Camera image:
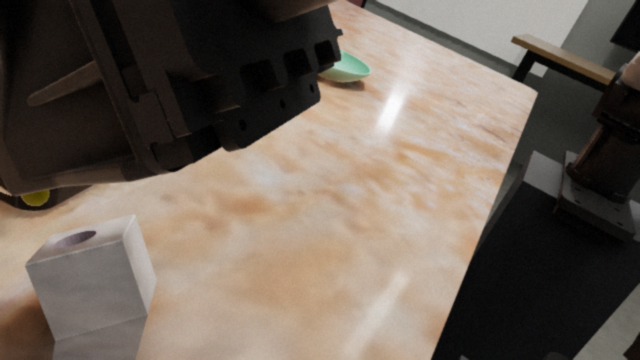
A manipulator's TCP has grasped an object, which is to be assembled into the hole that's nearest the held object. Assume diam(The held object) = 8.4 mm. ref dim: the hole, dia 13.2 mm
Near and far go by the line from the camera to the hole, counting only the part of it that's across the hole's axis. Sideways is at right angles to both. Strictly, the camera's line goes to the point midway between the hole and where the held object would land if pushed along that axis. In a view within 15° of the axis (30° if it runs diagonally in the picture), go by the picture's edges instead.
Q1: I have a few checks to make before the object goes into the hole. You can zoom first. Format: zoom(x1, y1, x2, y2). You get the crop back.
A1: zoom(0, 150, 170, 320)
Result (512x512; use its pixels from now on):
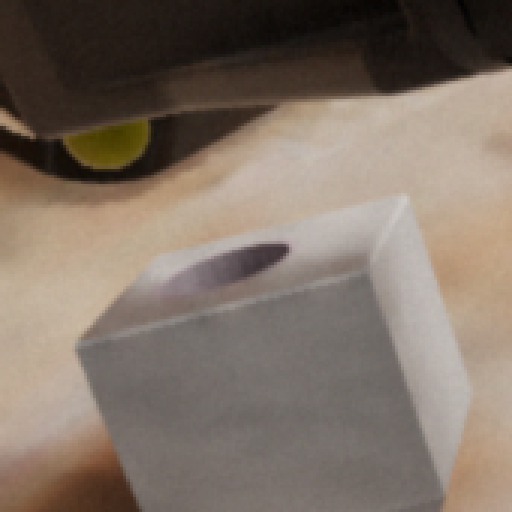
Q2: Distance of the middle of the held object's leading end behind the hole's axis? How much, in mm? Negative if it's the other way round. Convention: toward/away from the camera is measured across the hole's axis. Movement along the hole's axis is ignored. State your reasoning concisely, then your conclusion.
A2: Leading end at (120, 165), hole at (226, 268)
Gap along the axis ≈ 13.2 mm
Pushed straight in, it lands at (163, 278)
Its miss has a component of 11.0 px away from the viewer
Scale that way ≈ 2.33 px/mm
Offset = 11.0 / 2.33 = 4.7 mm
Answer: 4.7
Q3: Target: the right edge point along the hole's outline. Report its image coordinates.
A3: (290, 246)
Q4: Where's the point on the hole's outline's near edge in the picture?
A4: (232, 283)
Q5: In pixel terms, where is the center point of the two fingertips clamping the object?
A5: (52, 65)
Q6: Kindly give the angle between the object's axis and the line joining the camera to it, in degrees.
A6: 79
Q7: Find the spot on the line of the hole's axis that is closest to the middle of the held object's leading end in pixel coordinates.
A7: (184, 155)
